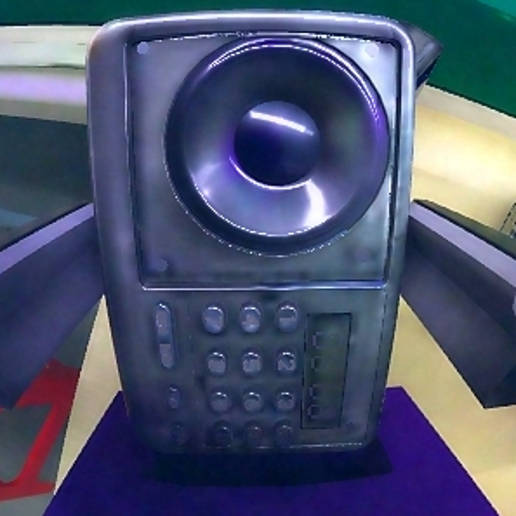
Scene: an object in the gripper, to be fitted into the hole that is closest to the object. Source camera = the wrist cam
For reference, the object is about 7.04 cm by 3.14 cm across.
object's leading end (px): [254, 426]
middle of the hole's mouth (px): [265, 451]
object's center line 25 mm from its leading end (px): [252, 358]
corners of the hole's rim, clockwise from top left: [157, 422], [368, 418], [399, 477], [134, 483]
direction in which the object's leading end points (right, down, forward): [0.00, 0.93, 0.36]
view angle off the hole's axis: 55 degrees
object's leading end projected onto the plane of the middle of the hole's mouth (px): [254, 442]
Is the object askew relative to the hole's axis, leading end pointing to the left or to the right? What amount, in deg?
0 degrees
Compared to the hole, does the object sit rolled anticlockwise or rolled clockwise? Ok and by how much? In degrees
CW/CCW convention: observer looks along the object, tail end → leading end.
1 degree clockwise
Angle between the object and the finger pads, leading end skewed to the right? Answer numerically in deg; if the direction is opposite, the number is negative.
0
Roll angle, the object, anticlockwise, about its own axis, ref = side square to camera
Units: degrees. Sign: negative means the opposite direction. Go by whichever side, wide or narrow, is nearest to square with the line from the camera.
-1
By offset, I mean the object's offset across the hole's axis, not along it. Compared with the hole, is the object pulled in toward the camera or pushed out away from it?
Pushed out
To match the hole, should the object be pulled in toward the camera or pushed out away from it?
Pulled in
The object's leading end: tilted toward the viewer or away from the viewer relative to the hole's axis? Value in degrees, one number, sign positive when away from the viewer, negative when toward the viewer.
10
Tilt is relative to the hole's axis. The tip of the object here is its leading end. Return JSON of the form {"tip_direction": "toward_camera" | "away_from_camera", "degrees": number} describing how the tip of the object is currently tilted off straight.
{"tip_direction": "away_from_camera", "degrees": 10}
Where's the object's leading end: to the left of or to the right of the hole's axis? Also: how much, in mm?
3.4 mm left
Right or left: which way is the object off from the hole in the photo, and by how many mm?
Left, 3.4 mm
